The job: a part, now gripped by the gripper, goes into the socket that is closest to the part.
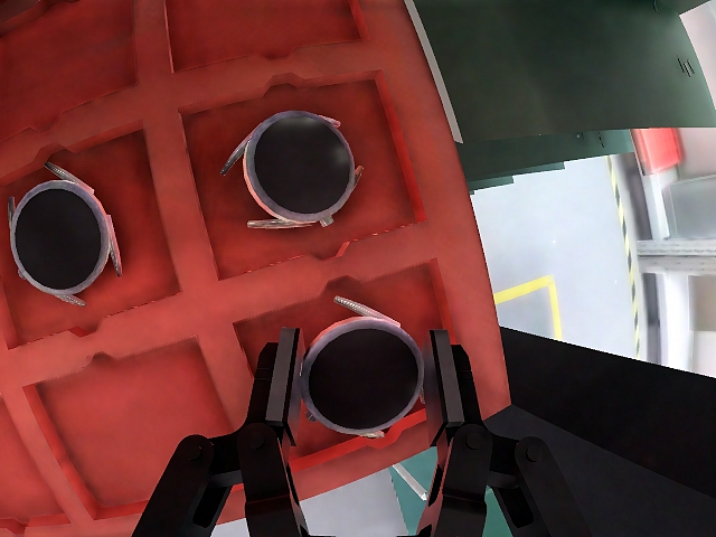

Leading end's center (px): (359, 370)
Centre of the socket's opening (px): (364, 369)
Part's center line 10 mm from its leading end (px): (364, 381)
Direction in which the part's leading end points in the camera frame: [-0.18, -0.12, 0.98]
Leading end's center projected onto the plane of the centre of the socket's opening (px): (349, 361)
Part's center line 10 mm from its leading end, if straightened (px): (367, 378)
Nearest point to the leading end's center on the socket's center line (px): (375, 379)

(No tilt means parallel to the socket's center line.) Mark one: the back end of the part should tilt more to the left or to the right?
right

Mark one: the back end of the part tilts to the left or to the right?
left

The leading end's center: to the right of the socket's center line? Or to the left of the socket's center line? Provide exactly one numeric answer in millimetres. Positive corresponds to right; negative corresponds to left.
-6

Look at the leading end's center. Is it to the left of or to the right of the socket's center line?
Left

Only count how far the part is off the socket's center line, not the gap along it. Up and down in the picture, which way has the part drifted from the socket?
Up

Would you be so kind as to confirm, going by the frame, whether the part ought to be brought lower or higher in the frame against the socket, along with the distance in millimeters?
Lower, 4 mm

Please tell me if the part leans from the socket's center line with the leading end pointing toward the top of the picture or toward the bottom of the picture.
Up

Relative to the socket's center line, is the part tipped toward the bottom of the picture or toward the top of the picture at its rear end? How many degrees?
Down, 5°
